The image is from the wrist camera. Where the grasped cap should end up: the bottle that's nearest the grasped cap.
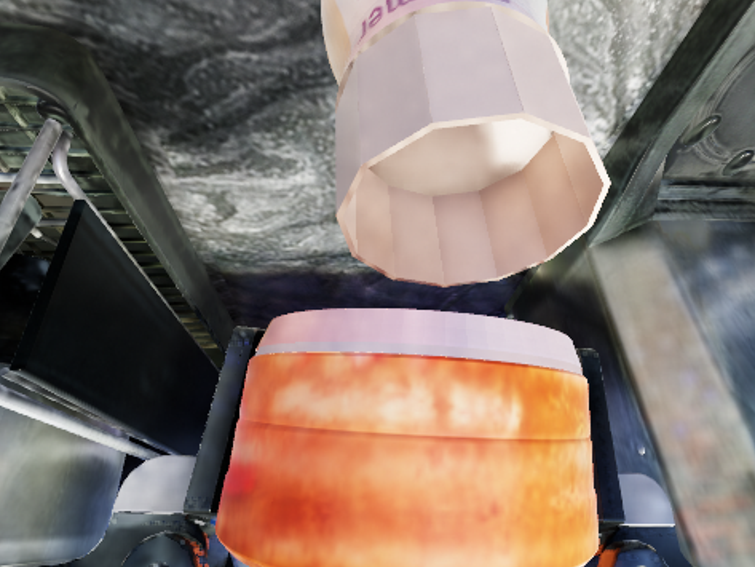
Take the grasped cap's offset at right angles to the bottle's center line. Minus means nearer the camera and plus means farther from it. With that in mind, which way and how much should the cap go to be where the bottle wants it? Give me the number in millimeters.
-6.6 mm
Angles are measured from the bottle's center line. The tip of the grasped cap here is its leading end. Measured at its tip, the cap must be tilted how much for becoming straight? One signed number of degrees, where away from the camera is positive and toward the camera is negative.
+13°
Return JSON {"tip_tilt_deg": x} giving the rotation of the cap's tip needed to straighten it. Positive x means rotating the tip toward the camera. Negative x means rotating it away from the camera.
{"tip_tilt_deg": -13}
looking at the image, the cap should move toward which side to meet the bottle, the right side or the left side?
the right side
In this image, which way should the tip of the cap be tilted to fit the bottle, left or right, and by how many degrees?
Left, 11 degrees
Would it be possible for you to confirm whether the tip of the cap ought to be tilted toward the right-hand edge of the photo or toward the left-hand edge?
It ought to be tilted toward the left-hand edge.
